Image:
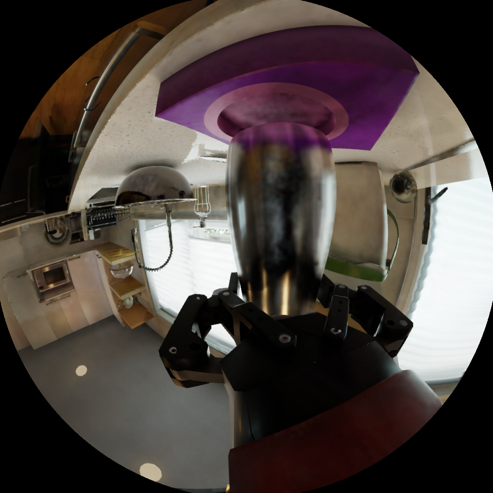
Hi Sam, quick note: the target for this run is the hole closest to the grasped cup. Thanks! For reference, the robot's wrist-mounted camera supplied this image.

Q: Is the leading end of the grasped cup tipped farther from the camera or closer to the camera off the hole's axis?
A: closer
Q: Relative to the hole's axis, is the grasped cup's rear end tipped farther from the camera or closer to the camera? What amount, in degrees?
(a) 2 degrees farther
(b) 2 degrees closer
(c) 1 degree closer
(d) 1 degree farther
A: a
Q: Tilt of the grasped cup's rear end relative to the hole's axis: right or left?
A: right
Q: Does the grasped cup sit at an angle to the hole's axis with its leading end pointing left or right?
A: left
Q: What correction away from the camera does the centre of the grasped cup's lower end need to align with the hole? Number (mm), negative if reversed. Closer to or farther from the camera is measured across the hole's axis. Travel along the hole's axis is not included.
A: -12.3
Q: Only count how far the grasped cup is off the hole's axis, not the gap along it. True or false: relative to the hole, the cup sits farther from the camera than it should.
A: True
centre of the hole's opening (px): (277, 125)
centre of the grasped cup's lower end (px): (279, 140)
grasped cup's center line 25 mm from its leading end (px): (281, 170)
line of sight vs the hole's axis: 64 degrees
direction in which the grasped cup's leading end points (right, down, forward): [-0.05, -0.96, -0.27]
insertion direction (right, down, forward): [-0.01, -0.97, -0.25]
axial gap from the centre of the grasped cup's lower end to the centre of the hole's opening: 8.1 mm
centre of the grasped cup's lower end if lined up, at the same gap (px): (278, 135)
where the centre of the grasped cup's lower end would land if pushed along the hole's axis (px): (278, 131)
